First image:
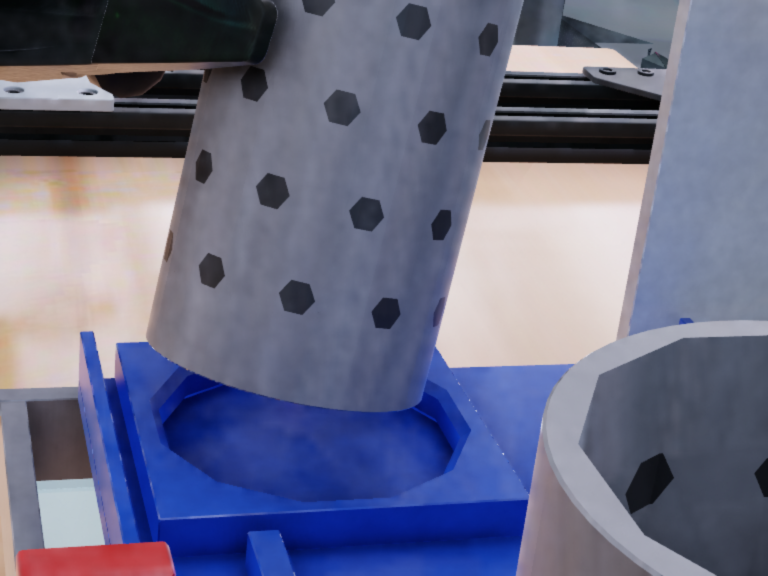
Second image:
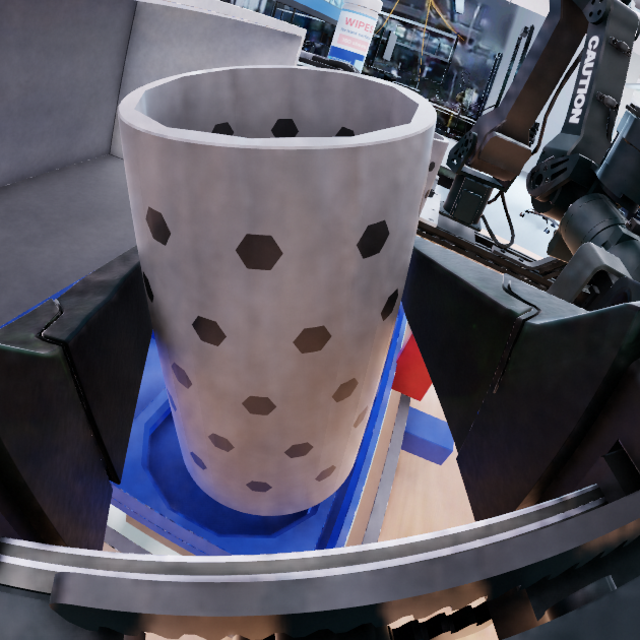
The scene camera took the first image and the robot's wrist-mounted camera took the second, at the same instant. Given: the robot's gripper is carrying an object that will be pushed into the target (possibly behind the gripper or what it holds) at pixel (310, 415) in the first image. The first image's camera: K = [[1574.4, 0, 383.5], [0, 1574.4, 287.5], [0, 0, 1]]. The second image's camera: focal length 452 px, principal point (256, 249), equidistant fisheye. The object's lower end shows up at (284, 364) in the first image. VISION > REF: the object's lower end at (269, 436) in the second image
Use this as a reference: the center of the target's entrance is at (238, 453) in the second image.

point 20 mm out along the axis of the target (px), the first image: (319, 330)
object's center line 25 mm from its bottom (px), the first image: (312, 247)
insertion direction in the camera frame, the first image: [-0.11, 0.90, 0.41]
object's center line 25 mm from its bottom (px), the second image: (270, 390)
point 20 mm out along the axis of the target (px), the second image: (252, 418)
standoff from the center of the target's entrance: 0.0135 m
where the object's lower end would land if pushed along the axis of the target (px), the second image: (259, 458)
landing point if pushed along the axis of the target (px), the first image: (279, 421)
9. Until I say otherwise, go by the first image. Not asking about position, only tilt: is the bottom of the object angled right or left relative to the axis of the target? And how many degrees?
8° left
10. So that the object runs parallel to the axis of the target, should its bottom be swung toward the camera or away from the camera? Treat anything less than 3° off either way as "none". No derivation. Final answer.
away
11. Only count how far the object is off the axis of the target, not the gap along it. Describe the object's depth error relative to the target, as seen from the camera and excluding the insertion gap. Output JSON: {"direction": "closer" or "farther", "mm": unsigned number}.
{"direction": "closer", "mm": 3.8}
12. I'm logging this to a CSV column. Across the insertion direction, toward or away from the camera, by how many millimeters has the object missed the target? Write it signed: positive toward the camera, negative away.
3.8
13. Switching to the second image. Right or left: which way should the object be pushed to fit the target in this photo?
It should be pushed to the left.
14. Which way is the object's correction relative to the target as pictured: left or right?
Left
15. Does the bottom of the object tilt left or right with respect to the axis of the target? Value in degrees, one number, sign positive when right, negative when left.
+12
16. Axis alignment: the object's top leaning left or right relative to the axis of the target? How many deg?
12° left
